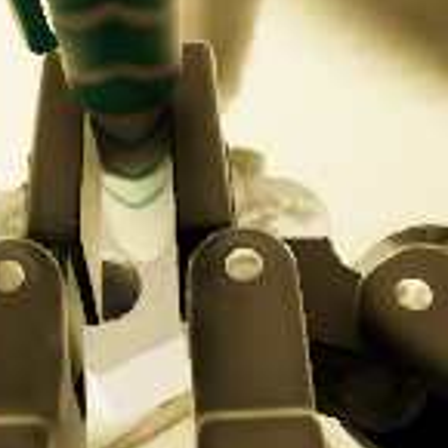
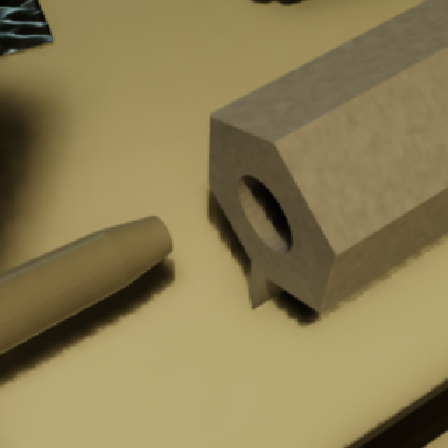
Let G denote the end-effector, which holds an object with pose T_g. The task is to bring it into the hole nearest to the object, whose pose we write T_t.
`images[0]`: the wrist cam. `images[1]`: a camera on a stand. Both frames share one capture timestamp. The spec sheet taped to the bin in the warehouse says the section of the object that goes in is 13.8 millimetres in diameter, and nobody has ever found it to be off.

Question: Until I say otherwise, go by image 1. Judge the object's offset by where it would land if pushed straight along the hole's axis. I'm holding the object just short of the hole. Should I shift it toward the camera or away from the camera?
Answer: I should shift it toward the camera.
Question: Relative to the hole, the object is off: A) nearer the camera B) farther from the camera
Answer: B
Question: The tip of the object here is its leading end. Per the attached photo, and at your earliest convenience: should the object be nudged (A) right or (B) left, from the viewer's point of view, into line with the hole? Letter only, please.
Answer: B
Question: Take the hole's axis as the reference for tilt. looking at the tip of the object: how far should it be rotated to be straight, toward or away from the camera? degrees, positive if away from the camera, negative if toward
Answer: -5°
